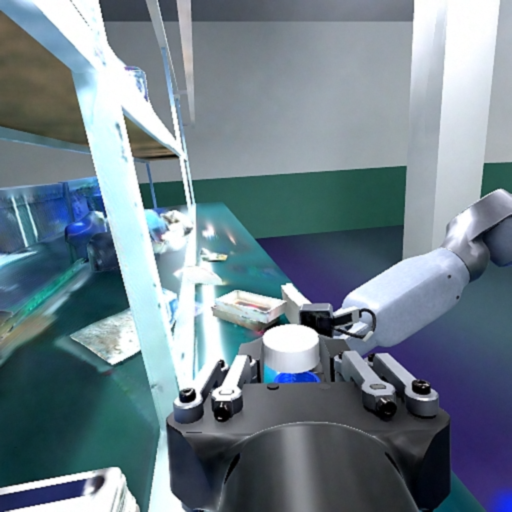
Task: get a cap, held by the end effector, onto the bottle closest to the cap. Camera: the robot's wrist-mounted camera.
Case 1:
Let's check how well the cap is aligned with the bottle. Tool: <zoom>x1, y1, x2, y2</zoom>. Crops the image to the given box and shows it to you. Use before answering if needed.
<zoom>240, 300, 360, 420</zoom>
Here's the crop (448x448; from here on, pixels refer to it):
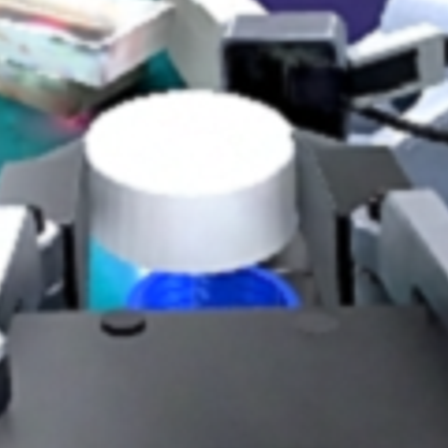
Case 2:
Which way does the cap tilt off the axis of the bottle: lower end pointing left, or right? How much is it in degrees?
0°
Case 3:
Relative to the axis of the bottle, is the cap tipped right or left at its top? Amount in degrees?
0°
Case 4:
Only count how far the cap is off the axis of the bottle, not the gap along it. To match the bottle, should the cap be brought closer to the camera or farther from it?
Closer
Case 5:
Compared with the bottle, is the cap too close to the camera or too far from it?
Too far
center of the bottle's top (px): (212, 307)
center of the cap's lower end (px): (192, 215)
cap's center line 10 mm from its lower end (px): (189, 162)
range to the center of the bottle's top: 23.7 cm
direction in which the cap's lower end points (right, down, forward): [0.06, 0.97, 0.23]
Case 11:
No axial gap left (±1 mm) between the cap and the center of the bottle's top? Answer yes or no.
no
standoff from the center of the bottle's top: 14 mm
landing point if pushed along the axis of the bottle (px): (195, 288)
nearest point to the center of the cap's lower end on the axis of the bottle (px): (209, 232)
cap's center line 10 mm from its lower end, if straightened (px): (190, 163)
